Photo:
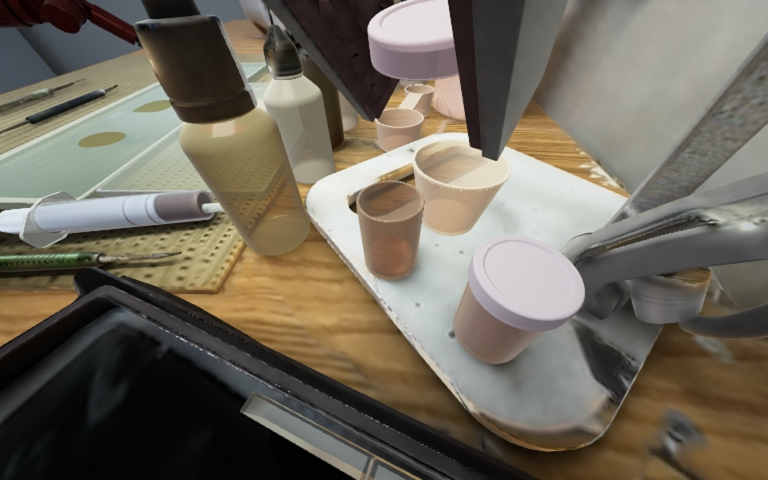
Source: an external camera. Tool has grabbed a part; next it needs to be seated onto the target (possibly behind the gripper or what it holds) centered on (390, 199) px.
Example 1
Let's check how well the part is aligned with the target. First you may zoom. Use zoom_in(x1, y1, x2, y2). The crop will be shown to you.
zoom_in(260, 0, 620, 360)
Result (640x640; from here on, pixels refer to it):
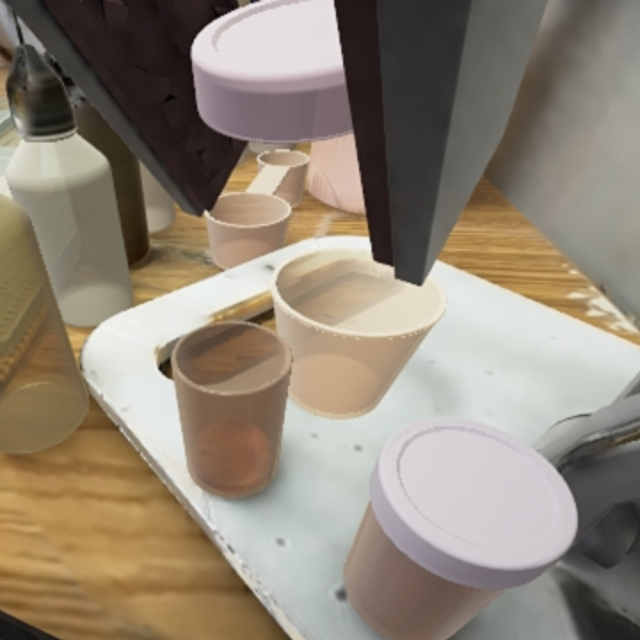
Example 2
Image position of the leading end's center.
(303, 91)
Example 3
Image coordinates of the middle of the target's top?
(231, 353)
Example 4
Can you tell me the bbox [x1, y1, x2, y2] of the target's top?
[171, 319, 291, 395]
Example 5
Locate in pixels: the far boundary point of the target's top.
(235, 318)
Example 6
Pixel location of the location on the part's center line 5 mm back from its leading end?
(304, 33)
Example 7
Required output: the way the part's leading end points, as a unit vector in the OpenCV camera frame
[0.13, 0.54, 0.83]
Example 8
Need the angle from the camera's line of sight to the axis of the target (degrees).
52°
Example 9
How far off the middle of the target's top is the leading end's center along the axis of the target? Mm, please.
37.5 mm
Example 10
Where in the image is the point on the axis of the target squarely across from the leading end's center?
(232, 90)
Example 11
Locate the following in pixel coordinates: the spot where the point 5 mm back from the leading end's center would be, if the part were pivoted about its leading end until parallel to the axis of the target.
(309, 31)
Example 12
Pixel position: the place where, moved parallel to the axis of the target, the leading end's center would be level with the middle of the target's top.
(277, 358)
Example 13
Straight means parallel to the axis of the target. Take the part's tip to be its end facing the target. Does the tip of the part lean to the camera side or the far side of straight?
It leans to the far side, by 10°.
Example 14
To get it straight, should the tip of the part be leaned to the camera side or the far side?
Lean it 10° to the camera side.
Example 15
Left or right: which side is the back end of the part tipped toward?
Left
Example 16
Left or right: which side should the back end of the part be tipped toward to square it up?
Right
